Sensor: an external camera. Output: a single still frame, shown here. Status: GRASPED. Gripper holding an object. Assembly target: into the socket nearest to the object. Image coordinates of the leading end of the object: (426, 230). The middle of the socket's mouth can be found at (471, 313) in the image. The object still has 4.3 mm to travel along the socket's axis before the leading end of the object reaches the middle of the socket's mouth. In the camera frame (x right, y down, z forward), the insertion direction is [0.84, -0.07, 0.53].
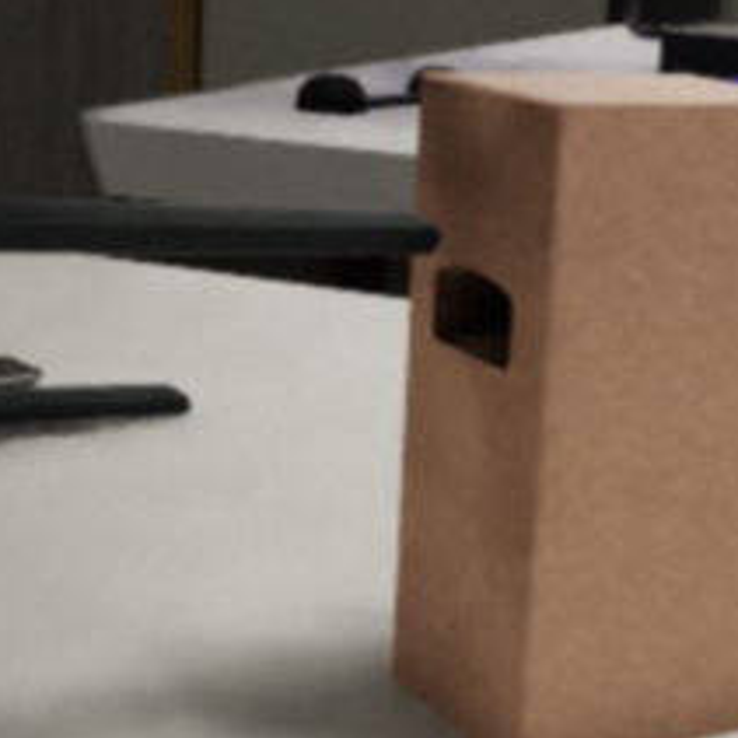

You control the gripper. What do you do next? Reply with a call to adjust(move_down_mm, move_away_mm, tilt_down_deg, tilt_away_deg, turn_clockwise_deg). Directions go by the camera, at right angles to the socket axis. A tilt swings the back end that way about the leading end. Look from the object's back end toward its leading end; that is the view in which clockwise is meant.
adjust(9.5, -1.3, 4, -3, -1)
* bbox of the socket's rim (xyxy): [433, 266, 512, 371]
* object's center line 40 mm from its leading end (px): (68, 222)
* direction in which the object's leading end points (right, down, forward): [0.88, 0.00, 0.48]
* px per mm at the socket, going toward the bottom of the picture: 8.9
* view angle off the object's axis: 65°
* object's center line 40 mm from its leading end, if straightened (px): (76, 246)
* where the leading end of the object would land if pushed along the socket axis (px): (460, 229)
